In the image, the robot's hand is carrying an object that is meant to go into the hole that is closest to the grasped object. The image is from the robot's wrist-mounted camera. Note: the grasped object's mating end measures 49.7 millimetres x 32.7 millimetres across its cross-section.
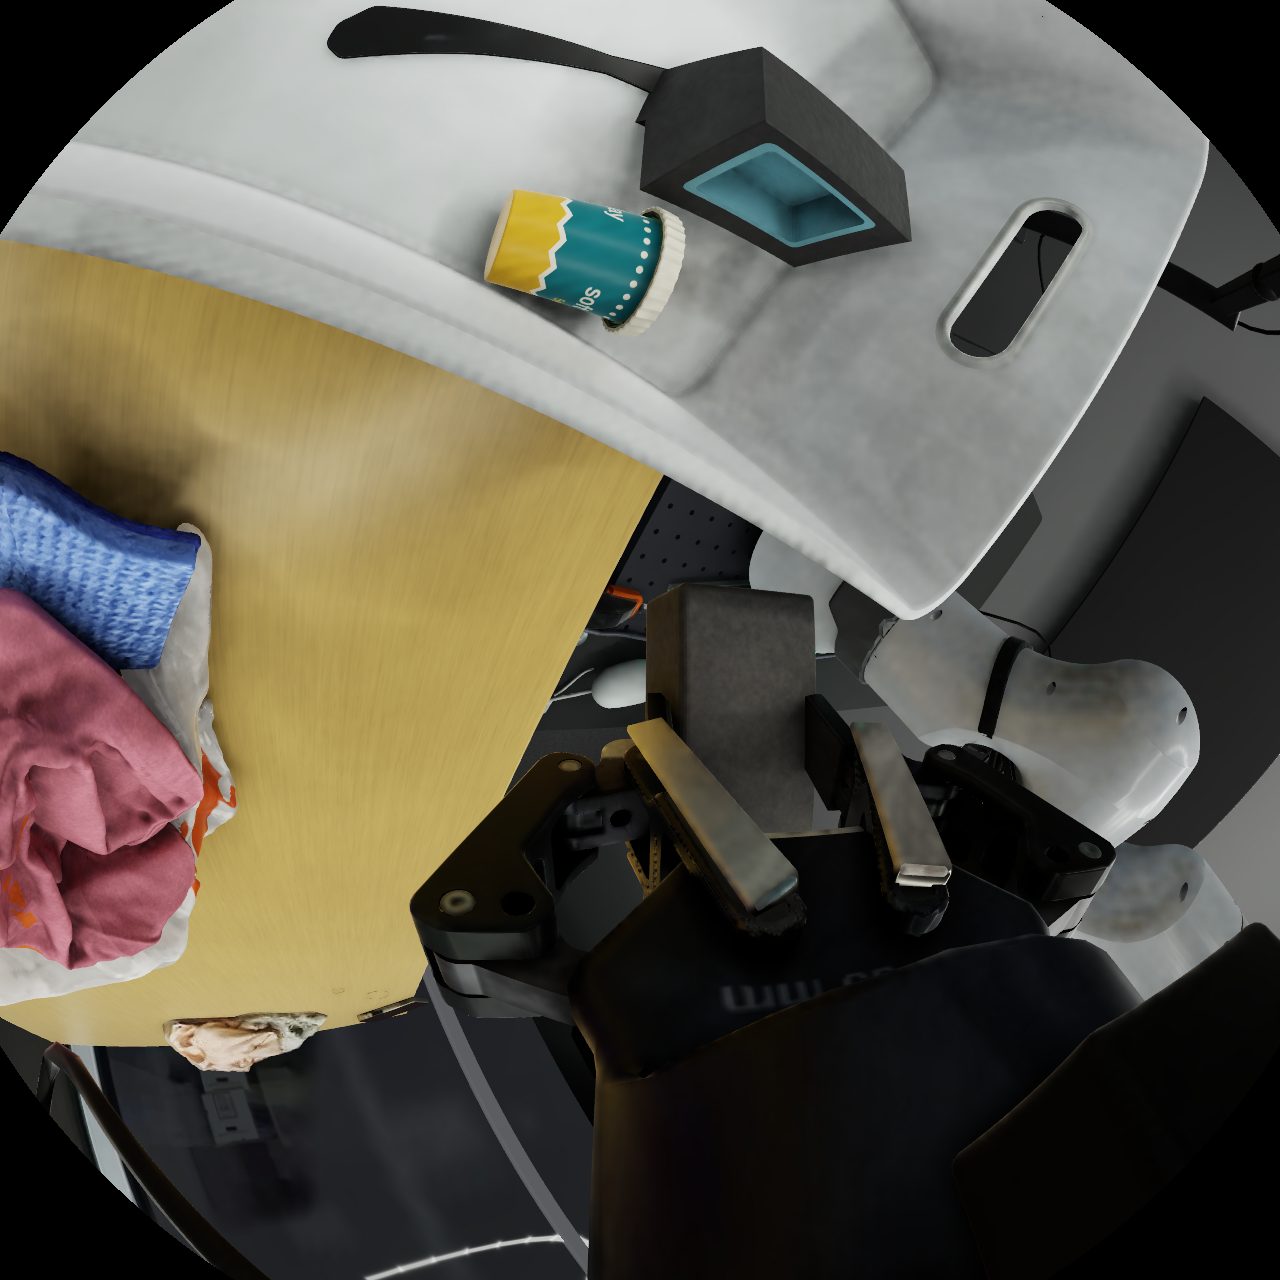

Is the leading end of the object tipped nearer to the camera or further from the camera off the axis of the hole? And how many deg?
21 deg further

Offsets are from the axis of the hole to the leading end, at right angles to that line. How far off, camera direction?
6 mm too far from the camera.

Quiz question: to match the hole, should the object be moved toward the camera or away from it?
Toward it

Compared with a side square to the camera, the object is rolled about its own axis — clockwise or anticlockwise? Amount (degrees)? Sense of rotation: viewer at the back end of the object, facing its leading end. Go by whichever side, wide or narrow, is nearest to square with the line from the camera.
29 deg clockwise

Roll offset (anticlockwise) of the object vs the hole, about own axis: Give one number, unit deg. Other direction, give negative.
+17

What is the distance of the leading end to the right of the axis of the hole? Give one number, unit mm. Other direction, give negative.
-12

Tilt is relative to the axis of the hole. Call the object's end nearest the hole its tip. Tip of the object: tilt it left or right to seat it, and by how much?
Right by 8°
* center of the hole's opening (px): x=784, y=202
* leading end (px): x=729, y=596
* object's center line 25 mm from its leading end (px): x=731, y=670
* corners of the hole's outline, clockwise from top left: x=692, y=188, x=772, y=149, x=867, y=223, x=791, y=243
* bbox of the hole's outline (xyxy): [692, 149, 867, 243]
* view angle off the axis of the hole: 56 deg
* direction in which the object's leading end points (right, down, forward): [0.00, -0.99, 0.12]

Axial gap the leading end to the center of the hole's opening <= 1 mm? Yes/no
no
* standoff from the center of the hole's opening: 143 mm
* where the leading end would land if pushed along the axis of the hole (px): x=750, y=209
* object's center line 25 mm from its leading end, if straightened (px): x=722, y=667
